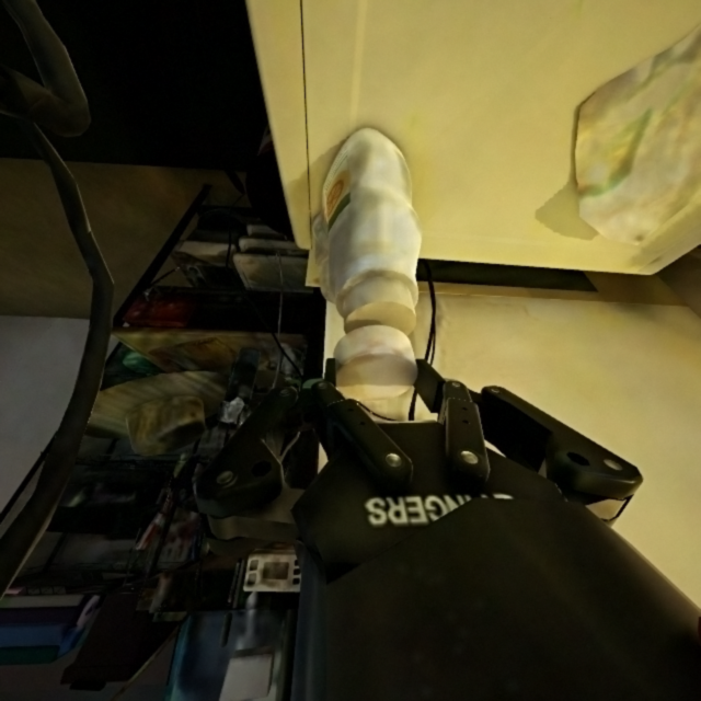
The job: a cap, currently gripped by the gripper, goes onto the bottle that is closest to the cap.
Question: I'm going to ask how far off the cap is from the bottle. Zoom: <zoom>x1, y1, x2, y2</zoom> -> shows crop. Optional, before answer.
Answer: <zoom>320, 270, 450, 400</zoom>
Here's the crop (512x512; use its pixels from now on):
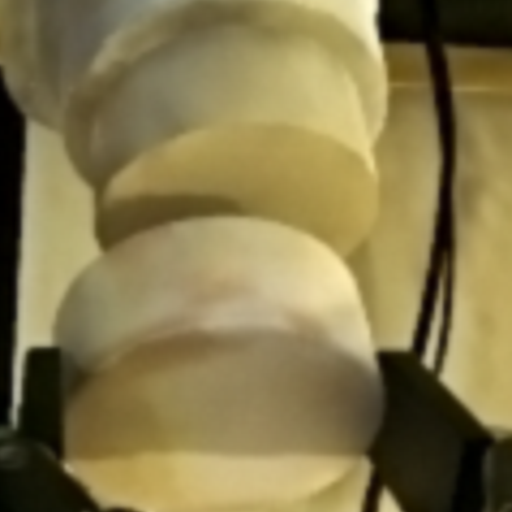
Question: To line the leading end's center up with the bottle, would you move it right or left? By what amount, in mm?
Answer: Right, 8.2 mm
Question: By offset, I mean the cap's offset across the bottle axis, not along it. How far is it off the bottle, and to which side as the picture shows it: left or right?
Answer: 8.2 mm to the left
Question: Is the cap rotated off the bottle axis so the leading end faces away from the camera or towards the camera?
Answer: Away
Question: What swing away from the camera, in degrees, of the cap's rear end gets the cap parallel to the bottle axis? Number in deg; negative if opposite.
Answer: 11
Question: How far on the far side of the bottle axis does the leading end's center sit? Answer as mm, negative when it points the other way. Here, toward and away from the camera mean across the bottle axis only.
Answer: 15.4
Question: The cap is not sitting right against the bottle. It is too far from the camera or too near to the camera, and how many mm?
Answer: Too far from the camera, by 15.4 mm.
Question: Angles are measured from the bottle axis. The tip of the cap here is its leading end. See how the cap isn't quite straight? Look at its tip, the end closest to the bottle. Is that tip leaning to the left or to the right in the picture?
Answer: Left
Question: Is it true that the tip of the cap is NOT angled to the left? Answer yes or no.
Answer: no
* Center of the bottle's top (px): (235, 223)
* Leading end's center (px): (205, 328)
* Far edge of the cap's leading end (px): (218, 416)
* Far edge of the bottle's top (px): (241, 299)
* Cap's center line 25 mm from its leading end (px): (219, 430)
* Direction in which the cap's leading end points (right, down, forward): [-0.04, -0.73, 0.68]
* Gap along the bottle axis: 13.7 mm
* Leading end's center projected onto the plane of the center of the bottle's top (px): (199, 272)
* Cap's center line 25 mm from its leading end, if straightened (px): (216, 443)
